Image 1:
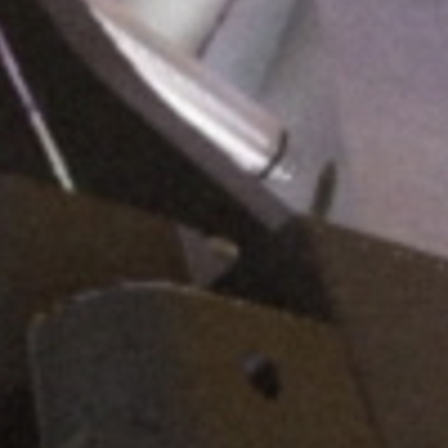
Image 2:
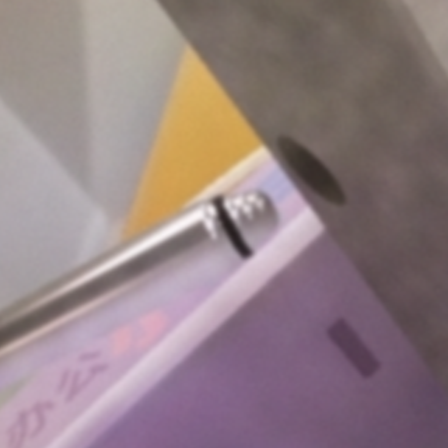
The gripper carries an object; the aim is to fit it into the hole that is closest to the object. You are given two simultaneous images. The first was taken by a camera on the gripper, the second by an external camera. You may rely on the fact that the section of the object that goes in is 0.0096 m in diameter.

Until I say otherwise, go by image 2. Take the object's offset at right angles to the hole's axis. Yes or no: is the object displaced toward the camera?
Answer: No

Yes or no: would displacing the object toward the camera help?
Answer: Yes

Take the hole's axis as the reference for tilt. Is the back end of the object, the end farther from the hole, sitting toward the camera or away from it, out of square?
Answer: Away from it

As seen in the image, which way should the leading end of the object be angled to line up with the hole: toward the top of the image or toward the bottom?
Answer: top

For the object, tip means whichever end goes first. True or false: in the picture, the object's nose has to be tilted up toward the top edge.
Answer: True

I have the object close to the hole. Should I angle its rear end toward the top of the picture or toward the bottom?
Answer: Bottom
